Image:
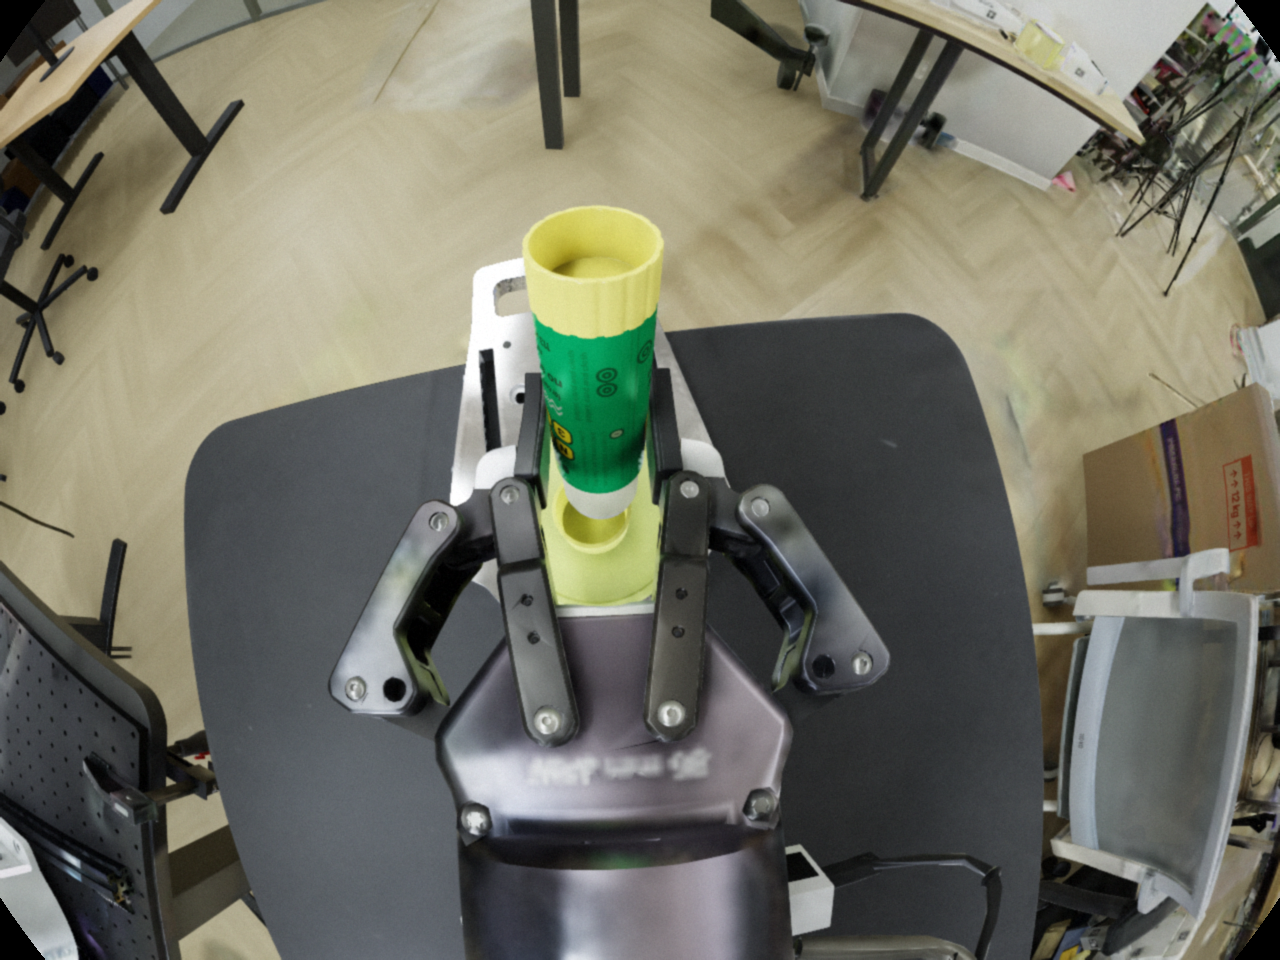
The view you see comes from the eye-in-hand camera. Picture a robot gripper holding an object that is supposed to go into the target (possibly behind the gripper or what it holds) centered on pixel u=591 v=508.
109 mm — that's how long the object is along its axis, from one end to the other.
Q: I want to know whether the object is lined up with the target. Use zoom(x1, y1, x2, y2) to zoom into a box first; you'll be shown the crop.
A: zoom(450, 330, 740, 620)
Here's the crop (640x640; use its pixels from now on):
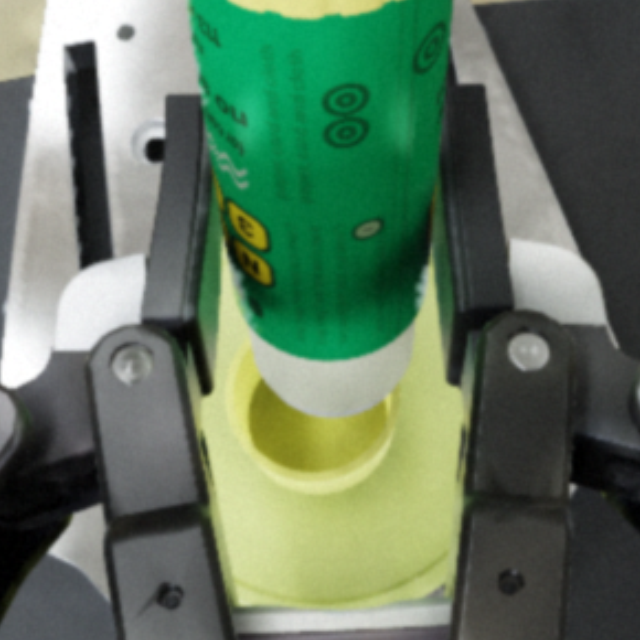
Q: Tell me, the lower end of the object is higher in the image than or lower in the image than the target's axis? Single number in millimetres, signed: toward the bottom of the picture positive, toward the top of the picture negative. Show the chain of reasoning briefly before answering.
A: Lower end at (333, 354), target at (312, 394)
Gap along the axis ≈ 6.7 mm
Pushed straight in, it lands at (334, 361)
Its miss has a component of 32.6 px toward the top of the picture
Scale that way ≈ 5.61 px/mm
Offset = 32.6 / 5.61 = 5.8 mm
Final answer: -5.8
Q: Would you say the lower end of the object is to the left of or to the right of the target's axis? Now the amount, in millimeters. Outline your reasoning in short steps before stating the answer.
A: Lower end at (333, 354), target at (312, 394)
Gap along the axis ≈ 6.7 mm
Pushed straight in, it lands at (334, 361)
Its miss has a component of 21.2 px right
Scale that way ≈ 5.69 px/mm
Offset = 21.2 / 5.69 = 3.7 mm
Final answer: 3.7 mm right
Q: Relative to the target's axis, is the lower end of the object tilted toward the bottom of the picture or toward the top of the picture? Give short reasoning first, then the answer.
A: Lower end at (333, 354)
50 mm back along its center line: (325, 173)
If it were straight, that would be at (325, 275)
The difference has a component of 106.8 px toward the top of the picture
At about 7.24 px/mm, that's 106.8 / 7.24 = 14.8 mm
Its back end leans asin(14.8 / 50) = 17° that way, so its lower end points toward the bottom of the picture
Final answer: down
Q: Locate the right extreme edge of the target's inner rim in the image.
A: (391, 394)
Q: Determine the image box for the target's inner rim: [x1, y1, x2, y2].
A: [233, 316, 391, 472]
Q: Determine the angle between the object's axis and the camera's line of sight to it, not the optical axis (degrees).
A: 29
